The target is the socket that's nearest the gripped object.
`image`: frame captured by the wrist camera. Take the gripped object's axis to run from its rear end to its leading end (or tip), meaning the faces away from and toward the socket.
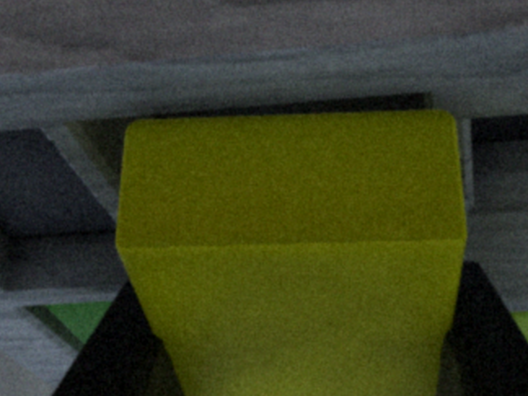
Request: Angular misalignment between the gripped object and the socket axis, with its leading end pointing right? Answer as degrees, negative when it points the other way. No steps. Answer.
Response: +0.3
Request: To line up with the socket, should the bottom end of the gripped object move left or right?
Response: Left
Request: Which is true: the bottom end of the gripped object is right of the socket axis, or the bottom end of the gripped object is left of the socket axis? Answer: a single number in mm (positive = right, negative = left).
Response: +0.7
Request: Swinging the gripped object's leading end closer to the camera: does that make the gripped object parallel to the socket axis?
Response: Yes
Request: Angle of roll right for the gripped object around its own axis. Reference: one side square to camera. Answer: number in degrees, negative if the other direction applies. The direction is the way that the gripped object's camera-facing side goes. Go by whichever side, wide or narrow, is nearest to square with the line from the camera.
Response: -2.4
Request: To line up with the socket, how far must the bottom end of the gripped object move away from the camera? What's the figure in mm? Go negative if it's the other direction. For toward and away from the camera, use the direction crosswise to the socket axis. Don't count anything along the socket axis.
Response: +3.0
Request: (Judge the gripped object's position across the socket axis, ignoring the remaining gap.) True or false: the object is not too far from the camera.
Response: True
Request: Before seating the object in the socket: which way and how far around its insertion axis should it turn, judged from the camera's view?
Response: counterclockwise 5.8°
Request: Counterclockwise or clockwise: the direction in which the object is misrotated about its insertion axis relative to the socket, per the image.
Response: clockwise
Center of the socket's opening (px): (296,234)
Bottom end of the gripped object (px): (303,253)
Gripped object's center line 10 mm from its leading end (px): (305,342)
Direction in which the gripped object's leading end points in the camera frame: [0.01, -0.83, 0.55]
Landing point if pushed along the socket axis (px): (303,223)
